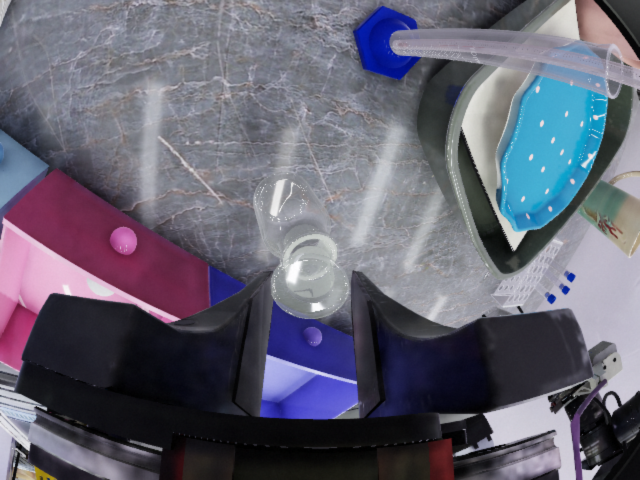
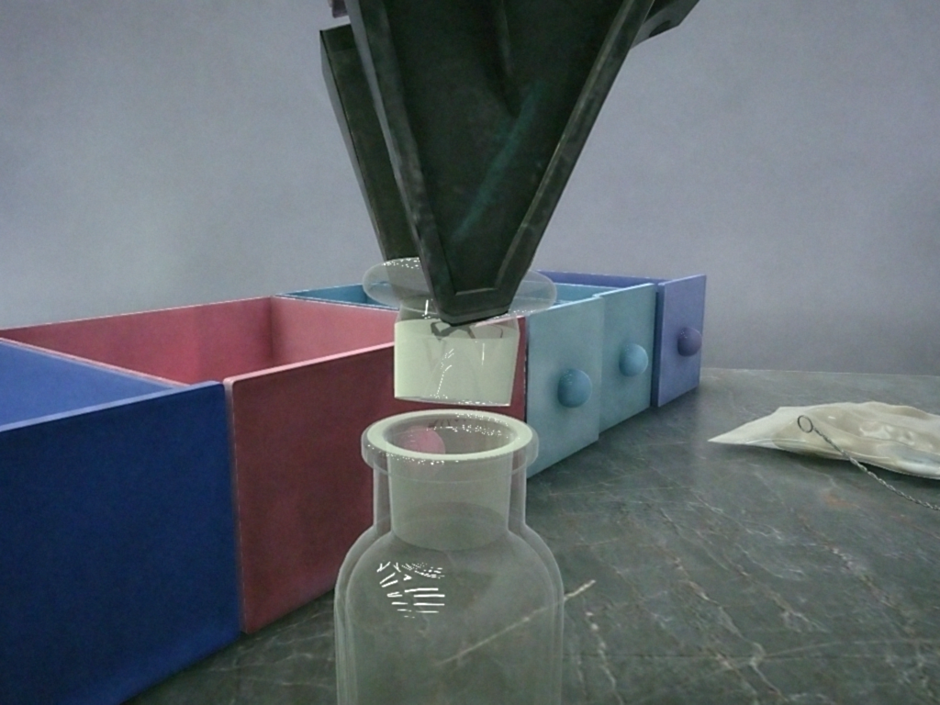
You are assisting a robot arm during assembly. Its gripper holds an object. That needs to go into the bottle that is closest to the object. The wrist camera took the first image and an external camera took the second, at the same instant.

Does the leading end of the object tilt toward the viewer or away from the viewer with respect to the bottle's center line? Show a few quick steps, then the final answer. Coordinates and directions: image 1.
Leading end at [310, 264]
20 mm back along its center line: [309, 285]
If it were straight, that would be at [321, 288]
The difference has a component of 5.8 px toward the viewer
At about 1.44 px/mm, that's 5.8 / 1.44 = 4.0 mm
Its tail end leans asin(4.0 / 20) = 12° that way, so its leading end points away from the viewer
=> away
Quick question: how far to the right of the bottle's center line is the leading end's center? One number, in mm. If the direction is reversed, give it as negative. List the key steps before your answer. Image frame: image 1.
Leading end at [310, 264], bottle at [310, 258]
Gap along the axis ≈ 5.6 mm
Pushed straight in, it lands at [307, 257]
Its miss has a component of 2.8 px to the left
Scale that way ≈ 1.8 px/mm
Offset = 2.8 / 1.8 = 1.6 mm
=> -1.6
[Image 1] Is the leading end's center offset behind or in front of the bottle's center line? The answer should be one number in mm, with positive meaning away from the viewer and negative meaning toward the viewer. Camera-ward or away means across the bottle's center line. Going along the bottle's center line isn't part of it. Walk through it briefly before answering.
Image 1: leading end at [310, 264], bottle at [310, 258]
Image 2: leading end at [452, 401], bottle at [450, 432]
Let g be the gap along the axis, d the offset away from image 1's camera, and s the offset to the right in image 1
s ≈ -1.6 mm
In image 1 it looks 2.7 mm out along the axis: 0.64 g + 0.76 d + 0.01 s = 2.7
In image 2 it looks 6.0 mm out along the axis: 0.95 g - 0.14 d - 0.27 s = 6.0
Solving: g = 5.7 mm, d = -1.2 mm
=> -1.2
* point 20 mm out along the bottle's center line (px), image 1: [322, 281]
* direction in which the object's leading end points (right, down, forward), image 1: [-0.01, -0.46, 0.89]
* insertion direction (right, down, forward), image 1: [-0.30, -0.53, 0.79]
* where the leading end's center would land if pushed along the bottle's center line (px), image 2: [452, 429]
